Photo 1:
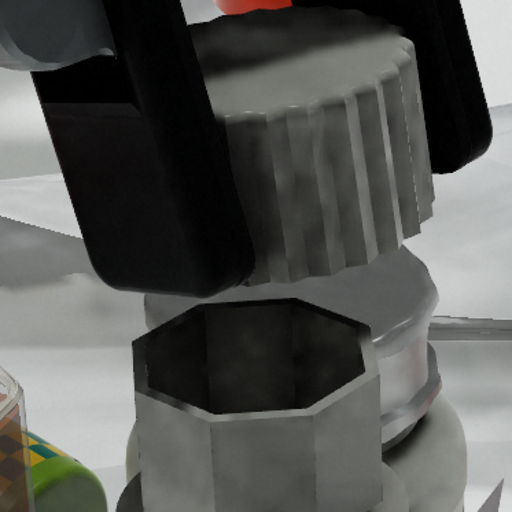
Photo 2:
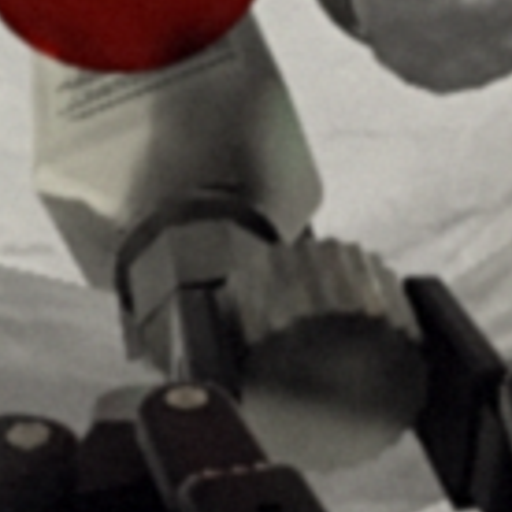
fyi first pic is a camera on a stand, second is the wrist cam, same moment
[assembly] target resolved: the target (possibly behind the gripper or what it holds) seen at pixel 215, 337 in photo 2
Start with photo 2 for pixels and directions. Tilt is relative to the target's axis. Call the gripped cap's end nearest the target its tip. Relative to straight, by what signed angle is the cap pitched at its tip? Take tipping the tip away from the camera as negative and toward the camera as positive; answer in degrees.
-6°

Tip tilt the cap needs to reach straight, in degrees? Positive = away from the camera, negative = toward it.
-6°

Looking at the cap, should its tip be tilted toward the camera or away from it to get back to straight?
toward

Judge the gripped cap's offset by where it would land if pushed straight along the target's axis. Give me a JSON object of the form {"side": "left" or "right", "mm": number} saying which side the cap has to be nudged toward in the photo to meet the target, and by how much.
{"side": "left", "mm": 15}

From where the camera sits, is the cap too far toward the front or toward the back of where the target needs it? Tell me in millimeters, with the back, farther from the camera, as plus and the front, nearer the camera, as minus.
-6 mm

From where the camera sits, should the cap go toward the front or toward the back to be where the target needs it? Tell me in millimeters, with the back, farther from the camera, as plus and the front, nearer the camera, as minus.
+6 mm
